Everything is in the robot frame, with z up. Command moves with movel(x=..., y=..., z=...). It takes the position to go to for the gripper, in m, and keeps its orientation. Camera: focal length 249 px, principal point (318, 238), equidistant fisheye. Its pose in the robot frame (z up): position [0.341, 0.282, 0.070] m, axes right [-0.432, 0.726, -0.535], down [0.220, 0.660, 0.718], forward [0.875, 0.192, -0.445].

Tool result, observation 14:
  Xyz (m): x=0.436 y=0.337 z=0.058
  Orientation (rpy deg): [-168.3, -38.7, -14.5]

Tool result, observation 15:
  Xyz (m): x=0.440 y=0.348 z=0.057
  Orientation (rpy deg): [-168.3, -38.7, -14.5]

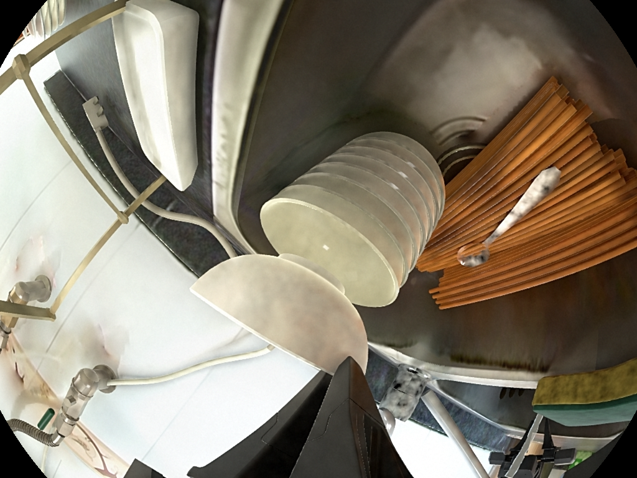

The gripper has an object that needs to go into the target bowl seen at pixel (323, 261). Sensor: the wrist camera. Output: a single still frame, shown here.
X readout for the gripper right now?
0.440 m
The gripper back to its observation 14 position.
movel(x=0.436, y=0.337, z=0.058)
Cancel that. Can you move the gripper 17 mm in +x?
movel(x=0.457, y=0.348, z=0.057)
